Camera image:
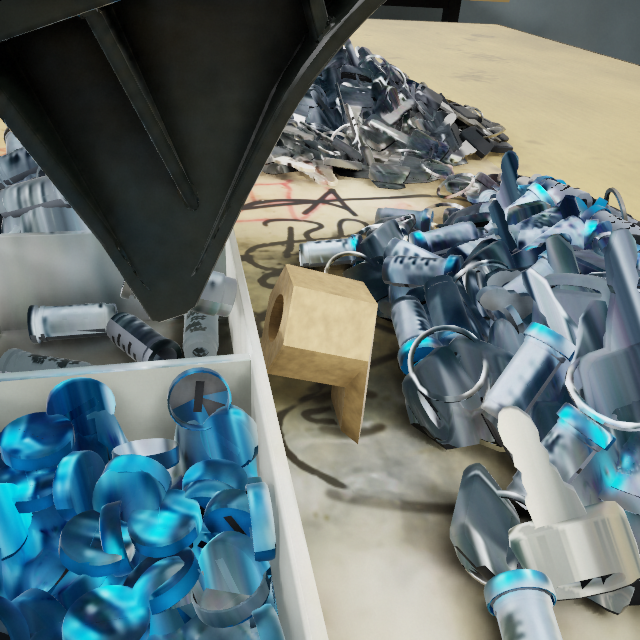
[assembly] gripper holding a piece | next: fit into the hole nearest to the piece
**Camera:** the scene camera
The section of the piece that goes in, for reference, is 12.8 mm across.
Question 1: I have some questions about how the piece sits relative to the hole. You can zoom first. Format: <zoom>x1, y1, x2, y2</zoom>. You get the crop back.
<zoom>190, 250, 310, 370</zoom>
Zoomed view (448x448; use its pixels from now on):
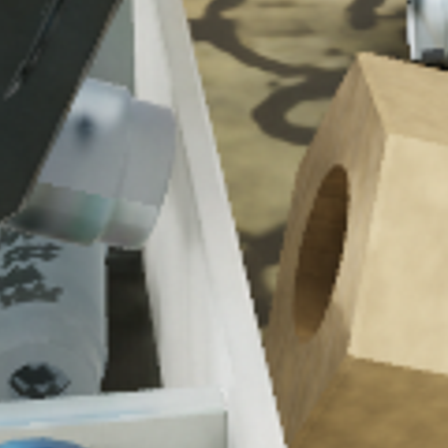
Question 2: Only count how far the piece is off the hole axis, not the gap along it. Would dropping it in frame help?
Yes
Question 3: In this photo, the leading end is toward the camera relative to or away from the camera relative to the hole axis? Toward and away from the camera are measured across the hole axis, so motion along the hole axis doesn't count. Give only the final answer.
toward
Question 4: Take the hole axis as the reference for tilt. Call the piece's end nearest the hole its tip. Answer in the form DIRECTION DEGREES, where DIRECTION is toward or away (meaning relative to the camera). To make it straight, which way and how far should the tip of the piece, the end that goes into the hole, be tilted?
toward 3
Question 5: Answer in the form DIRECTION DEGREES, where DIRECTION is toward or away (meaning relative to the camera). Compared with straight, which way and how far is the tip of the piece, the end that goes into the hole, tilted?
away 3
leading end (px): (155, 179)
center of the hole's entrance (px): (320, 253)
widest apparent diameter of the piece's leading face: 148 px
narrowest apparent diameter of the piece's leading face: 30 px
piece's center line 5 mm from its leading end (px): (93, 164)
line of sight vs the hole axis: 77 deg
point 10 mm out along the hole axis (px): (201, 229)
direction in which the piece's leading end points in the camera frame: [0.91, 0.23, 0.35]
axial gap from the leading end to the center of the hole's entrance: 15.1 mm
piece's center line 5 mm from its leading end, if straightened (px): (92, 166)
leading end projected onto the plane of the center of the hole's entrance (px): (338, 218)
